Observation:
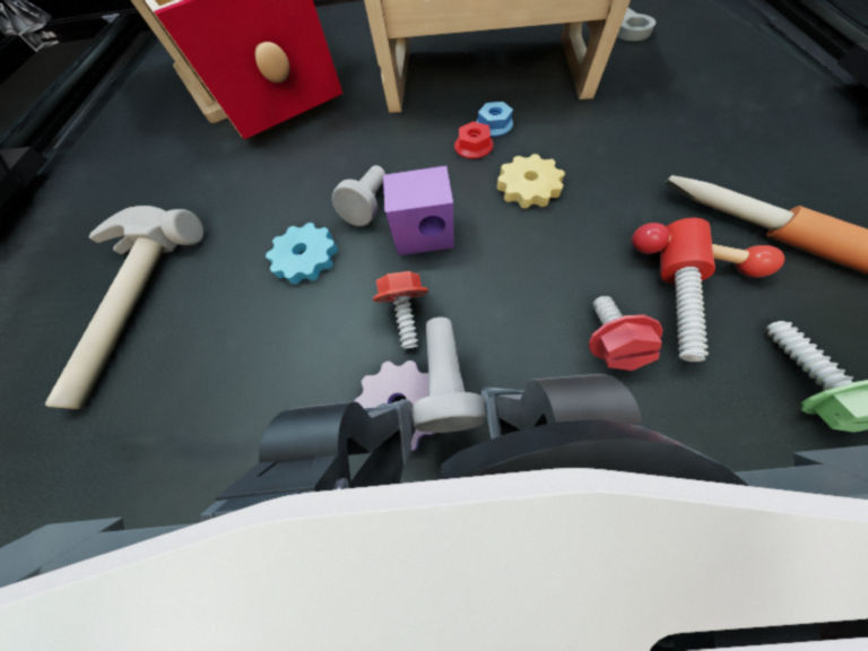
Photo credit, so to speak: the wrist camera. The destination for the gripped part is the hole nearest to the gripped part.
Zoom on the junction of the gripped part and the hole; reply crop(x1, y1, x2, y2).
crop(270, 190, 560, 480)
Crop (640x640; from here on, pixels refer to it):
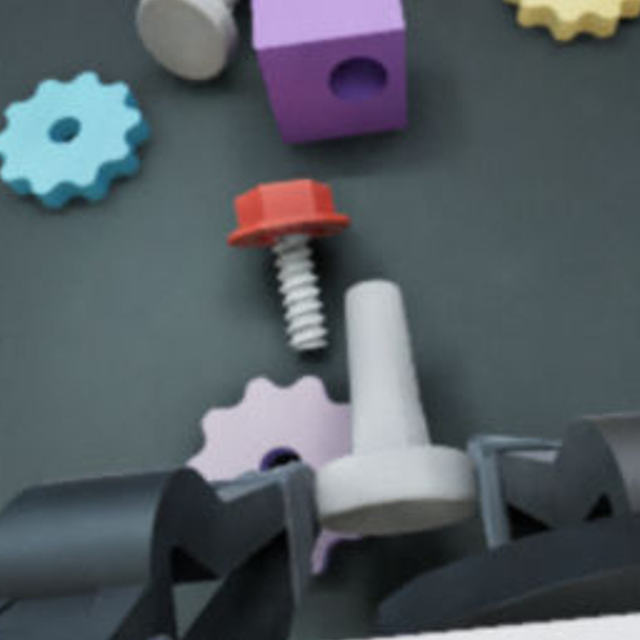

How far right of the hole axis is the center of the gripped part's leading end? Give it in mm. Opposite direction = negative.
-4

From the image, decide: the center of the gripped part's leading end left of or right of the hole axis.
left

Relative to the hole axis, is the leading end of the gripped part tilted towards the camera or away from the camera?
away

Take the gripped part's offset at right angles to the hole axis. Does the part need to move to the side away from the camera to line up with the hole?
Yes

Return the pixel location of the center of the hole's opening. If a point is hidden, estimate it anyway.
x=358, y=80

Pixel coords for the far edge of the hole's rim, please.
x=360, y=100

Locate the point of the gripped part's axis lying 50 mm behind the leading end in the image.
x=396, y=494

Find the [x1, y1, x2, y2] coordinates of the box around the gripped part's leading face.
[344, 279, 401, 309]

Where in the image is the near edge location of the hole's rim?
x=355, y=57

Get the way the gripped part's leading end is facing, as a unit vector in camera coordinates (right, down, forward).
[-0.09, -0.85, 0.52]

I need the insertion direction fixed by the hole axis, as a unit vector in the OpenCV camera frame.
[-0.10, -0.90, 0.42]

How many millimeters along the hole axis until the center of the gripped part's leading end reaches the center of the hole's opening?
76 mm

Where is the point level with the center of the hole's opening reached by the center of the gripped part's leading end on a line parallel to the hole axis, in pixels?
x=345, y=71
